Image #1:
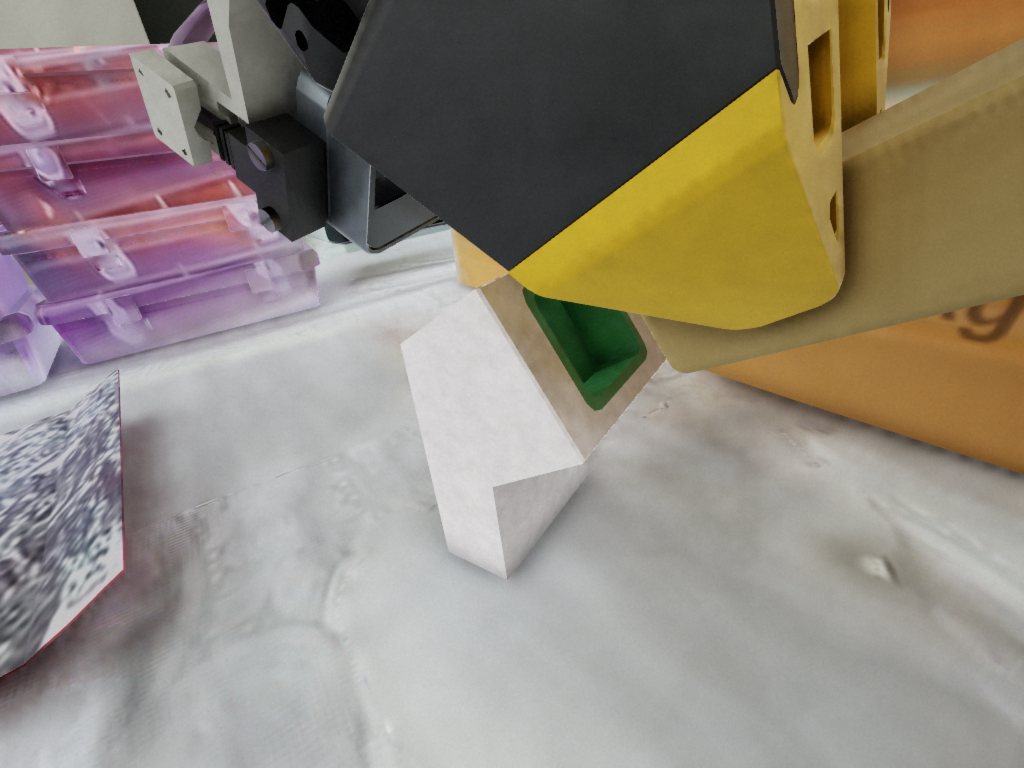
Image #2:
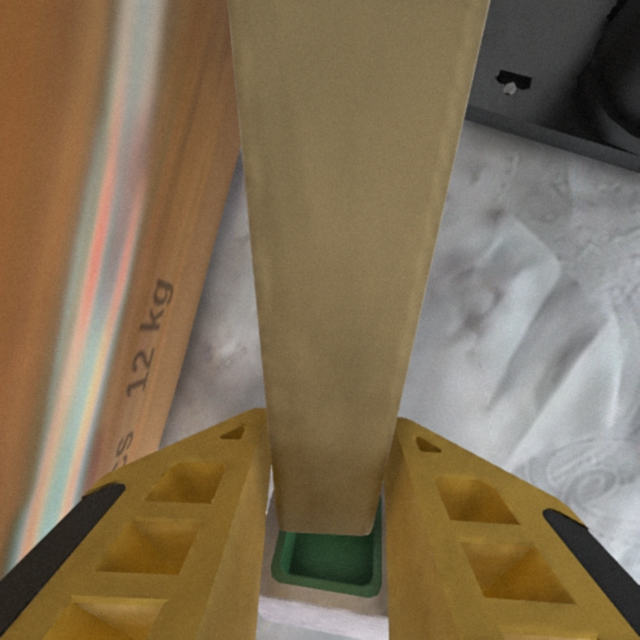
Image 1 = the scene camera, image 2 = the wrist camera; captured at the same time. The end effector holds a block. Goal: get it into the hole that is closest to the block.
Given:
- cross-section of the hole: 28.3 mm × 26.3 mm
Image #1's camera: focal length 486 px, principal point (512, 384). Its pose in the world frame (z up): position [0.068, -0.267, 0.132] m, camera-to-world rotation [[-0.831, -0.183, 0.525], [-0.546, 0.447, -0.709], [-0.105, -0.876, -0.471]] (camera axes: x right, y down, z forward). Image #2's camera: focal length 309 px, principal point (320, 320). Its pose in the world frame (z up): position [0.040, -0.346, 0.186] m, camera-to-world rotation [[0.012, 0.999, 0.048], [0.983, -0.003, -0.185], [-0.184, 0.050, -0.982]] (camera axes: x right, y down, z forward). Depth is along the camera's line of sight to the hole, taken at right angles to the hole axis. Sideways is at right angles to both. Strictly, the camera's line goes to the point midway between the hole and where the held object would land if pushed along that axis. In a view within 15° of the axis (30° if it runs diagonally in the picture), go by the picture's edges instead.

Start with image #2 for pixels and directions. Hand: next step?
Tilt the block's rear end 7.9° to the left, pivoting on its leading end. Turn it 7.2° clockwise, as seen from its rear end. Shift the block 0.0008 m to the left and 0.0022 m nearer to the camera. Then push it straight in.
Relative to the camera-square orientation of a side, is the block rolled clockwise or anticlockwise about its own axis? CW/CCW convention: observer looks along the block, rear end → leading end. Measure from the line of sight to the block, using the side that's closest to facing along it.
Anticlockwise
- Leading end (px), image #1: (668, 298)
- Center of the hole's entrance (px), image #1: (592, 324)
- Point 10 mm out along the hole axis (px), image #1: (627, 306)
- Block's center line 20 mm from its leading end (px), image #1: (769, 260)
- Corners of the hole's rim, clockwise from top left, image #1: (529, 294), (590, 258), (642, 349), (594, 402)
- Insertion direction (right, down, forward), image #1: [-0.65, 0.31, 0.69]
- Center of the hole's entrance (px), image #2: (329, 529)
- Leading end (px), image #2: (325, 493)
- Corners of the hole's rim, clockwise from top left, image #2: (296, 485), (374, 493), (372, 587), (277, 572)
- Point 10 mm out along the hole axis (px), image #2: (326, 515)
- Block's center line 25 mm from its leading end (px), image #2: (328, 439)
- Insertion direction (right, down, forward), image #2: [0.11, 0.82, 0.56]
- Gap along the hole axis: 0.0186 m
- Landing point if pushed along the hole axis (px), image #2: (330, 521)
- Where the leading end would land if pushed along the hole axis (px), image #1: (597, 333)
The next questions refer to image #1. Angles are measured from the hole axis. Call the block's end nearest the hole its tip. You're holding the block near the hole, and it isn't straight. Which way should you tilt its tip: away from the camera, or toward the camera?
toward
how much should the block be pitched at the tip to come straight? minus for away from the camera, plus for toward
+6.4°
